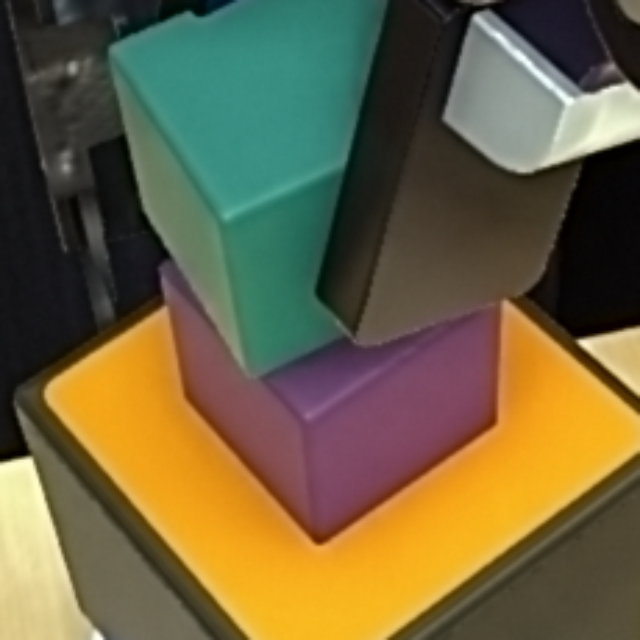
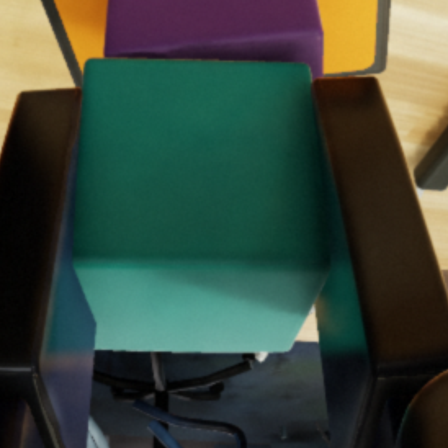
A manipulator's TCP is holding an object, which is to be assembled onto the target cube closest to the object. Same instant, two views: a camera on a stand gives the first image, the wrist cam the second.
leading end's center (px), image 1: [305, 243]
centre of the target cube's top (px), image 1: [327, 273]
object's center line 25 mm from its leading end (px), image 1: [283, 74]
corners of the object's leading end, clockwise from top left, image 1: [142, 211], [355, 115], [479, 277], [250, 384]
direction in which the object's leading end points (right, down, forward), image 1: [0.17, 0.61, 0.77]
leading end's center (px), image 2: [192, 123]
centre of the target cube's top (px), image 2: [222, 113]
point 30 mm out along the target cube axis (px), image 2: [233, 344]
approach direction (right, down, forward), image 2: [0.02, -0.77, 0.63]
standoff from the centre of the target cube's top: 1.3 mm
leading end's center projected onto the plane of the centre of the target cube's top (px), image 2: [192, 115]
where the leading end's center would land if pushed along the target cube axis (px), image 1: [305, 250]
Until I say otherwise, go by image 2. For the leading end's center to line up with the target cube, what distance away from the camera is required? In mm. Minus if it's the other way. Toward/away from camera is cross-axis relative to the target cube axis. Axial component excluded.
-0.2
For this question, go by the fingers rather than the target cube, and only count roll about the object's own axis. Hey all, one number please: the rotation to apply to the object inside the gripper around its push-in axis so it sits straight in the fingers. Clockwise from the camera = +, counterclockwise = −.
-5°
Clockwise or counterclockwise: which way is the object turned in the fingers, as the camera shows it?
clockwise
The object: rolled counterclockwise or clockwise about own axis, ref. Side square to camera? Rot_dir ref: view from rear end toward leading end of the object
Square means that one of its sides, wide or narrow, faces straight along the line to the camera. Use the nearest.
clockwise
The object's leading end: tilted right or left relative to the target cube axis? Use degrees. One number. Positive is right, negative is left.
1
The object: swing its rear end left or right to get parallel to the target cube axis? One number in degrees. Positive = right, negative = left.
1
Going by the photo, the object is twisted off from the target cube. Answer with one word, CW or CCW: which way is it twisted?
CW
